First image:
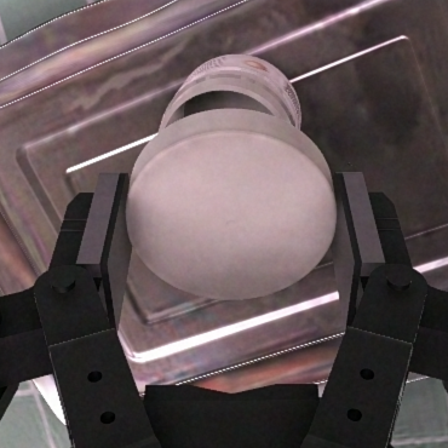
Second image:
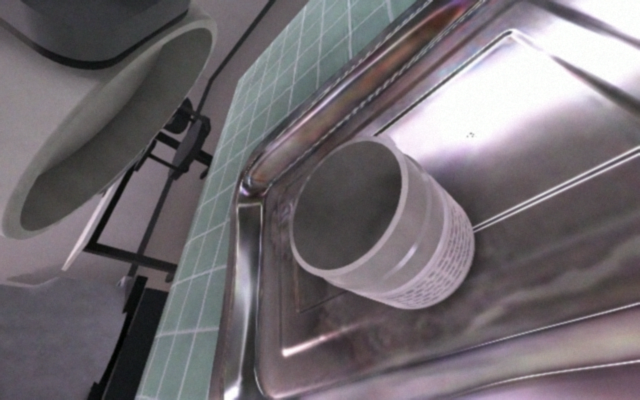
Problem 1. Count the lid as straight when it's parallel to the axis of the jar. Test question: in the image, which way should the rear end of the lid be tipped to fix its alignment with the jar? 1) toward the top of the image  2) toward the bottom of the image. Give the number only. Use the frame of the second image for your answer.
2

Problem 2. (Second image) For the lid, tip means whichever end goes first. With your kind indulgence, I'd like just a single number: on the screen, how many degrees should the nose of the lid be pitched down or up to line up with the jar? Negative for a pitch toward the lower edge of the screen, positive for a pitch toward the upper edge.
+8°

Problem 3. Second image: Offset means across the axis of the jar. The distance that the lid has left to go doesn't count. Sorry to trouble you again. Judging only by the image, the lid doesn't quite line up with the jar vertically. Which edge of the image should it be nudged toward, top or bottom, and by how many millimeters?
Top, 9.5 mm

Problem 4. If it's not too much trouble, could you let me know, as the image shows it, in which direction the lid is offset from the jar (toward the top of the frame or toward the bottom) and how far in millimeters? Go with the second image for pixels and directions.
Toward the bottom of the frame, 9.5 mm

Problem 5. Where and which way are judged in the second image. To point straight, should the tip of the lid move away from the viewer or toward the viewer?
away

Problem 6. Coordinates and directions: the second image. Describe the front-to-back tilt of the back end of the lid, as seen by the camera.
Leaning away from the camera

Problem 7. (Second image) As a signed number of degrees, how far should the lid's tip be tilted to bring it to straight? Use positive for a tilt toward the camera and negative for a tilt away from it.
-12°

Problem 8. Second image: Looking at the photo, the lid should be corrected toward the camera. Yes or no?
Yes
